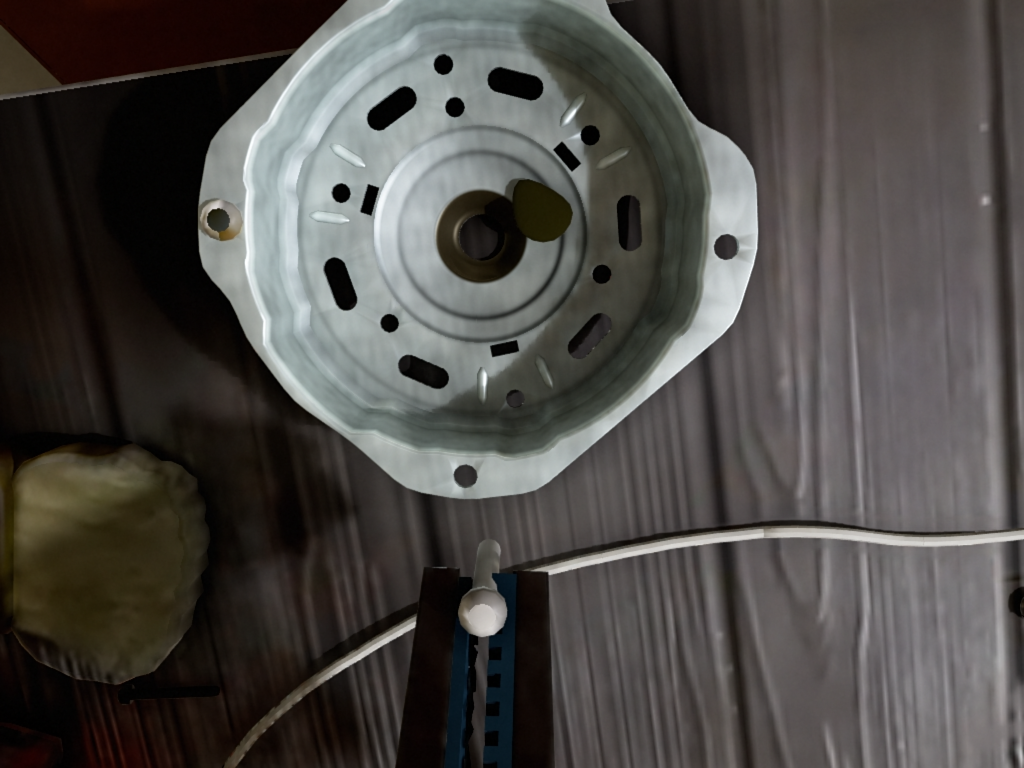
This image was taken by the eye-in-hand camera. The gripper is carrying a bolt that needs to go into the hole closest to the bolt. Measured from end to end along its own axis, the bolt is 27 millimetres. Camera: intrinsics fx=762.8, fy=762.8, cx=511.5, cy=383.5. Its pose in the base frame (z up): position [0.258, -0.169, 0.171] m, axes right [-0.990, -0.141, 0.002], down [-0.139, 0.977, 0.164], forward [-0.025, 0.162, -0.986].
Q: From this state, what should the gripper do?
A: Shift the bolt 6.3 mm to the left and 10.4 mm nearer to the camera. Then slide it straight in.

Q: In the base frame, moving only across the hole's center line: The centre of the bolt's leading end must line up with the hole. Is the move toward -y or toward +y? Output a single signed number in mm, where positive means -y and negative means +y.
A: 10.4

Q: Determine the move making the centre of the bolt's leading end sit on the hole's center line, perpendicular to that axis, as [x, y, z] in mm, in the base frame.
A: [6.3, -10.4, 0.0]

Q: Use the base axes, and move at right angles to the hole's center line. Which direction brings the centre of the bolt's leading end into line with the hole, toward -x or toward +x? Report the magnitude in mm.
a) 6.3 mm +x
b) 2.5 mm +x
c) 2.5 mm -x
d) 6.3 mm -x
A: a

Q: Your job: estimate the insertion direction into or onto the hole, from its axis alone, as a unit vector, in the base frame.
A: [0.00, 0.00, -1.00]

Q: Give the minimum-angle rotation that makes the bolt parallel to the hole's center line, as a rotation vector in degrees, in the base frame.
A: [0, -1, 0]

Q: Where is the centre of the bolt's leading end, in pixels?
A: [489, 548]

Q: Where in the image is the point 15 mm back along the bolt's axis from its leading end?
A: [485, 582]

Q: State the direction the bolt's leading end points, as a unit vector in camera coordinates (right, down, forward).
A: [0.01, -0.16, 0.99]

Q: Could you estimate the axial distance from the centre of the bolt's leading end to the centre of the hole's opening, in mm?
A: 8.8 mm

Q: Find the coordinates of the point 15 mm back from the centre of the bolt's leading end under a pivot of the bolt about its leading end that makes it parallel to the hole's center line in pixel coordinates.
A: [486, 582]

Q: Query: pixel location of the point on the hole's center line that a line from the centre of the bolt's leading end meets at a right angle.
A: [462, 490]

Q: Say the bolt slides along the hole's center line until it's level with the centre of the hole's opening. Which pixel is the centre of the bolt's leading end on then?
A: [490, 531]
